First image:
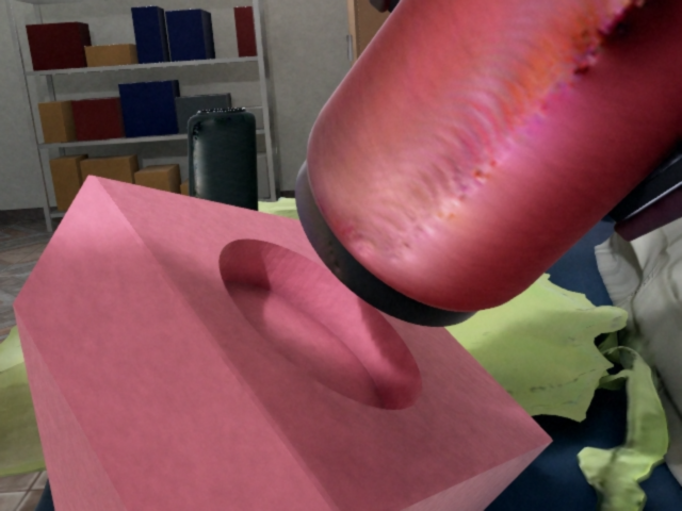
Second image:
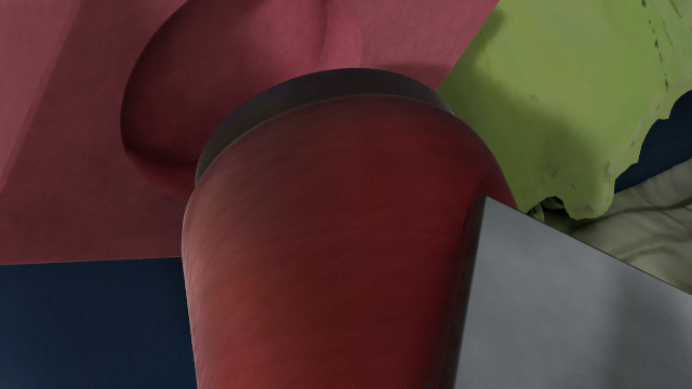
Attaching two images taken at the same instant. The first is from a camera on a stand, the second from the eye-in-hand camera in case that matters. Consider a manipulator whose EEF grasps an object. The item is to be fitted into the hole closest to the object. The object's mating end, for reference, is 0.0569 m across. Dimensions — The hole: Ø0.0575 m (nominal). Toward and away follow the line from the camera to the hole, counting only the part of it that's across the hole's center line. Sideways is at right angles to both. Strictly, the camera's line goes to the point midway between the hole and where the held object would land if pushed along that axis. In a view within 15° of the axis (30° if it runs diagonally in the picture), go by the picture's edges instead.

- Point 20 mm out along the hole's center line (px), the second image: (306, 152)
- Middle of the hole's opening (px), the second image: (253, 95)
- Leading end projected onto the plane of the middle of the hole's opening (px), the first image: (327, 317)
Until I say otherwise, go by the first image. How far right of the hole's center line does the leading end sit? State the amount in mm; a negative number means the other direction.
1
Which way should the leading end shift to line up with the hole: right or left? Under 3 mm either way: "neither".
neither
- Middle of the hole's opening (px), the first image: (324, 317)
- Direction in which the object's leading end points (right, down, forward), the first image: [-0.48, 0.58, 0.66]
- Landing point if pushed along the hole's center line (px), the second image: (258, 95)
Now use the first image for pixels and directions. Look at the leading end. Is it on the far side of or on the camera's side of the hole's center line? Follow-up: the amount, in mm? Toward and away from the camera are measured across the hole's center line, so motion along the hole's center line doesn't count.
Far side, 1 mm
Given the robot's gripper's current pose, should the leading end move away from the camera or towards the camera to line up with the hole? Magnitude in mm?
Towards, 1 mm
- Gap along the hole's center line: 27 mm
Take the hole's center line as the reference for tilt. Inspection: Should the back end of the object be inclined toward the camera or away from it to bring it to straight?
The back end should be inclined 23.8° away from the camera.
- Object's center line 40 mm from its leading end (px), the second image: (384, 368)
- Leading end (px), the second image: (332, 175)
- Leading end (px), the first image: (396, 229)
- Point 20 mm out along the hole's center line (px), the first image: (375, 253)
